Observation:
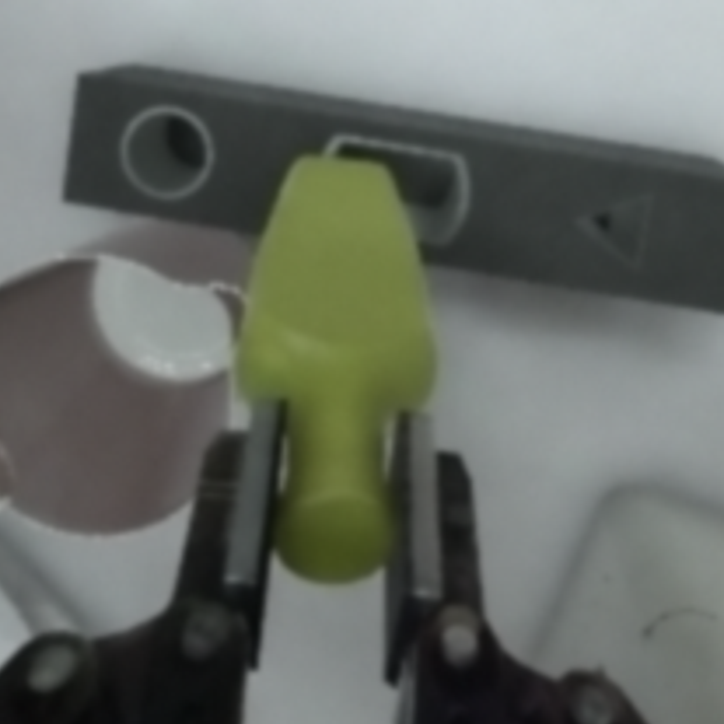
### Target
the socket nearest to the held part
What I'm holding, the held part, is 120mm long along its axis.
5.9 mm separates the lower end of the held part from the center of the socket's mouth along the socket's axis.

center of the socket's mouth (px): x=391, y=190
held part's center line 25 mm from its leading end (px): x=338, y=236
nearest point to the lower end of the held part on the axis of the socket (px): x=390, y=194
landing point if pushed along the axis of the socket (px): x=341, y=187
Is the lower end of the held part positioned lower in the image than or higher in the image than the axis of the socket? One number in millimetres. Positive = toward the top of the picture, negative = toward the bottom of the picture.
1
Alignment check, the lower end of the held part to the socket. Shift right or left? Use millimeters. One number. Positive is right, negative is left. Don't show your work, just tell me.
16
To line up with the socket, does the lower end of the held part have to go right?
yes
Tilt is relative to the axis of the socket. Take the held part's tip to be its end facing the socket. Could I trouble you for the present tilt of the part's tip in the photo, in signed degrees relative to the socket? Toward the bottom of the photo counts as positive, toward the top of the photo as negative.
-16°
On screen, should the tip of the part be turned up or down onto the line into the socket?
down
